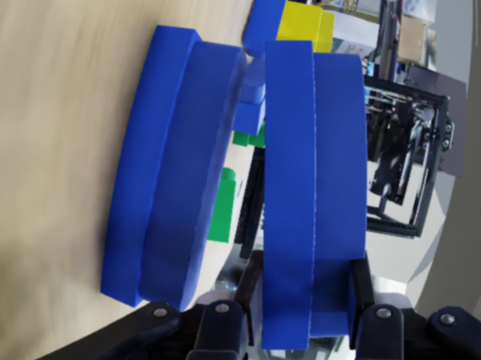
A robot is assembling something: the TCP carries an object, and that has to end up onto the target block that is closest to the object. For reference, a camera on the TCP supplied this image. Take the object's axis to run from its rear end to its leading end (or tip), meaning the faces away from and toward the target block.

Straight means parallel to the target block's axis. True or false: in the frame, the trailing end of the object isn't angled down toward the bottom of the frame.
True
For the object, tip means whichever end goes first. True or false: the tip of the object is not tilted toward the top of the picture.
True
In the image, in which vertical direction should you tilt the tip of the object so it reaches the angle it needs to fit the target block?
Up
